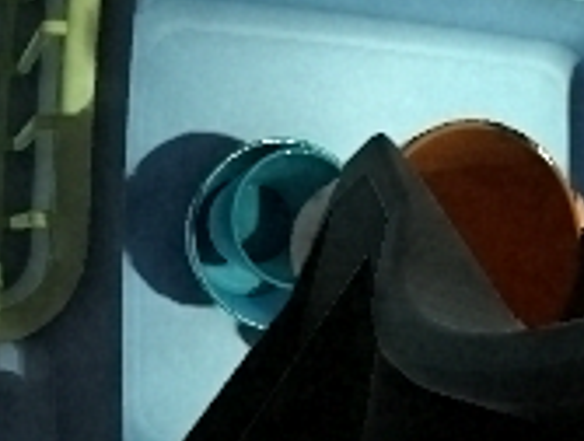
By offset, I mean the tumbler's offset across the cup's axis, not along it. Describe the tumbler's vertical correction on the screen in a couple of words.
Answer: Move it up

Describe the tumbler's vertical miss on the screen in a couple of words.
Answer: Too far down

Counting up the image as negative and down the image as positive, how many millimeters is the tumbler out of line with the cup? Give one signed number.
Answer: +8.3 mm

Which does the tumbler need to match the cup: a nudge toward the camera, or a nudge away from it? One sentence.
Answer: It needs a nudge away from the camera.

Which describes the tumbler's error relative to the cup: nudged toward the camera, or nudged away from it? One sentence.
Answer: It's nudged toward the camera.
